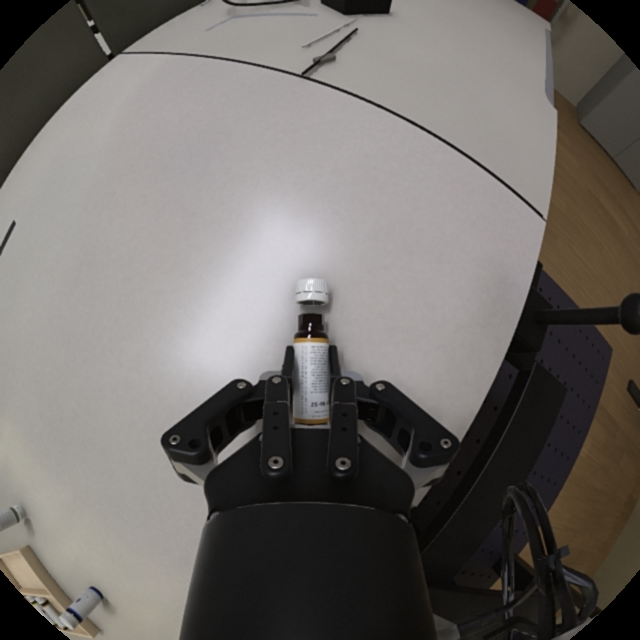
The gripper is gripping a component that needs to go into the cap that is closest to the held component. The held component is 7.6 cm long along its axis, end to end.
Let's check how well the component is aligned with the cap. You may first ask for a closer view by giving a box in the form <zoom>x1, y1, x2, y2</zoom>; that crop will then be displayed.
<zoom>220, 280, 380, 440</zoom>
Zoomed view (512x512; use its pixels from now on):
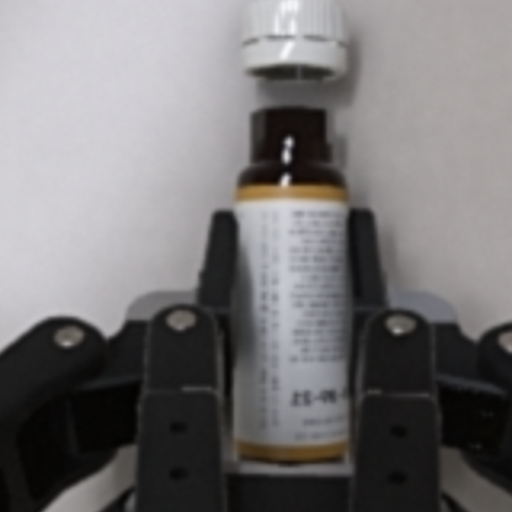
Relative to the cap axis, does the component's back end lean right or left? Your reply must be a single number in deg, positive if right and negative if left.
0
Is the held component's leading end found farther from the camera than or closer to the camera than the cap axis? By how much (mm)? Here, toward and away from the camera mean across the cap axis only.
Hard to tell from this view: probably between 10.0 mm closer and 6.0 mm farther. A closer look or another angle would help.
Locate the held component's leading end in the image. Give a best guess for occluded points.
[292, 113]
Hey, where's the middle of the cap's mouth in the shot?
[293, 73]
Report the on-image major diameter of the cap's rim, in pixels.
86 px
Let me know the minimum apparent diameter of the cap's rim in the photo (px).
16 px
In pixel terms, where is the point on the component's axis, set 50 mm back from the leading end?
[291, 350]
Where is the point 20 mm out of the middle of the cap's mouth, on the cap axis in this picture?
[292, 165]
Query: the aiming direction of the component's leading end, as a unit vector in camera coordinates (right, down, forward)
[0.00, -0.99, 0.17]
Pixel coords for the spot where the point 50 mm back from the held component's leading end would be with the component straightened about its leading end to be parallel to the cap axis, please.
[290, 349]
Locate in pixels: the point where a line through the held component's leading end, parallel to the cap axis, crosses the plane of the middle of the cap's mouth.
[293, 72]
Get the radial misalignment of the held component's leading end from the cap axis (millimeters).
0.3 mm
